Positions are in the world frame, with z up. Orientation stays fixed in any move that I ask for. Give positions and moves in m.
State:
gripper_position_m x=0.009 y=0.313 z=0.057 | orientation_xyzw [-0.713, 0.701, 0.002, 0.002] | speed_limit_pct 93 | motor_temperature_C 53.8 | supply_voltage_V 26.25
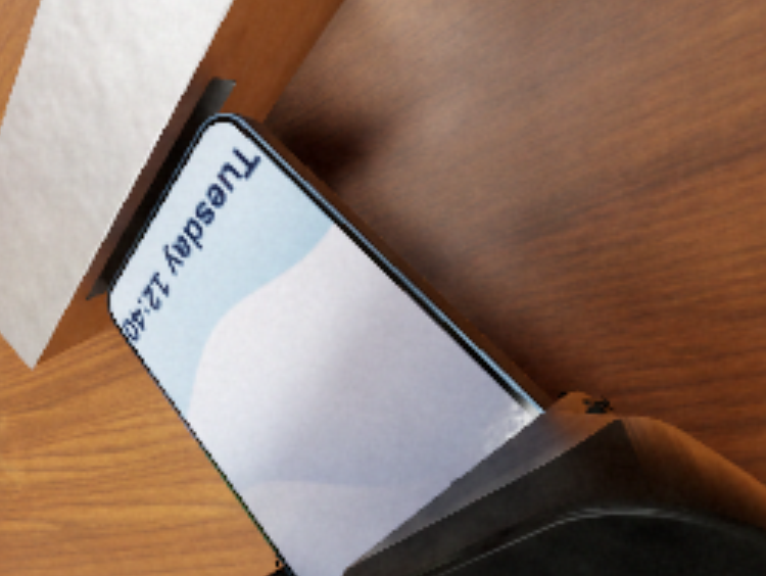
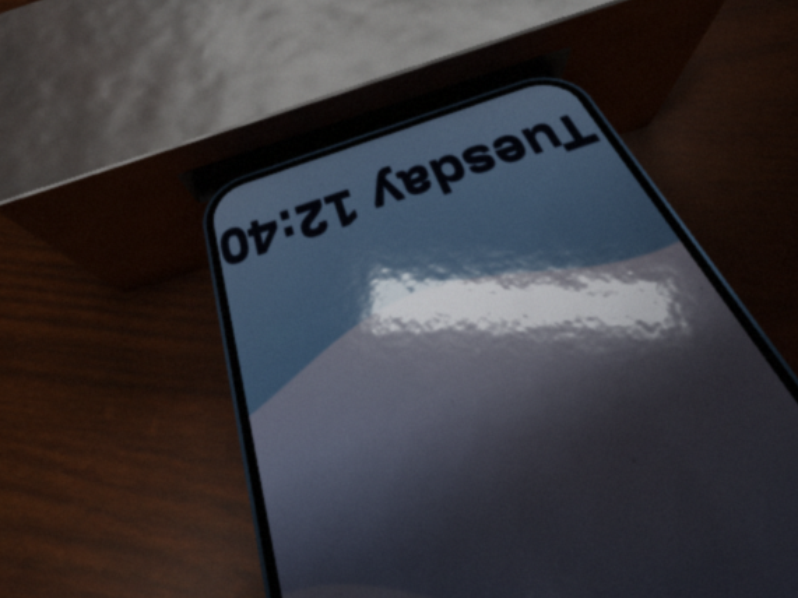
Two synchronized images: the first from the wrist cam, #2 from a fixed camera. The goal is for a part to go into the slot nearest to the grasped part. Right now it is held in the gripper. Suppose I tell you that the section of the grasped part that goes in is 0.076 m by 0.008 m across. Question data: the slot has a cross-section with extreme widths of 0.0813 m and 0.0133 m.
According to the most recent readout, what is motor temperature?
53.8 C
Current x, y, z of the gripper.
x=0.009 y=0.313 z=0.057
